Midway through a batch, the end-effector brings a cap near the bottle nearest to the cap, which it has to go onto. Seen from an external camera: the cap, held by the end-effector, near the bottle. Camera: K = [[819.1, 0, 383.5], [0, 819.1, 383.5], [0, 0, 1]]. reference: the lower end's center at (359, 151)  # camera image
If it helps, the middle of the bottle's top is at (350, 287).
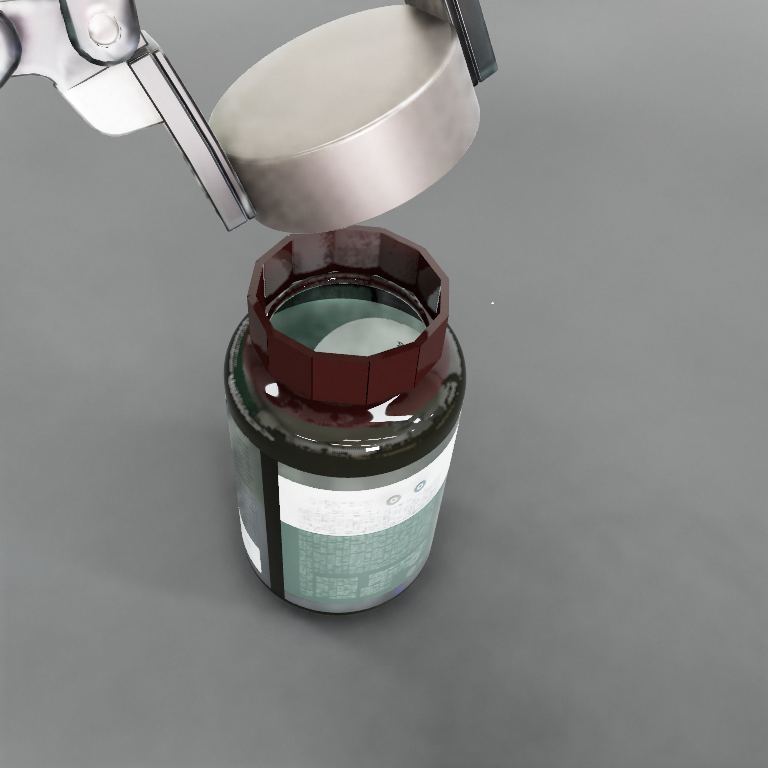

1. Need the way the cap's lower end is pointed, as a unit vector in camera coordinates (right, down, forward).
[0.35, 0.64, 0.68]

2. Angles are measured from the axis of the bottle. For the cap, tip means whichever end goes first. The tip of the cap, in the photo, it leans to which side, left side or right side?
right

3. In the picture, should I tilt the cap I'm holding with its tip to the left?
Yes

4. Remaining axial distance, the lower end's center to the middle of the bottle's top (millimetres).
30 mm

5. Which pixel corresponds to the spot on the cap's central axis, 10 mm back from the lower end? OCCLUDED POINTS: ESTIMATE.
(341, 111)

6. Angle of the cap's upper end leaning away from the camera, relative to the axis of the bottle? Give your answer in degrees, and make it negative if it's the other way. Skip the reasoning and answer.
+2.7

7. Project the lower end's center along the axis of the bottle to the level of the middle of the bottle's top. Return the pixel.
(353, 257)

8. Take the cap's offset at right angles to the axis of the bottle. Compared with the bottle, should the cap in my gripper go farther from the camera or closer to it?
It should go closer to the camera.

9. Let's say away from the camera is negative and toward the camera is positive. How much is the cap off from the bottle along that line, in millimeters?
-11 mm
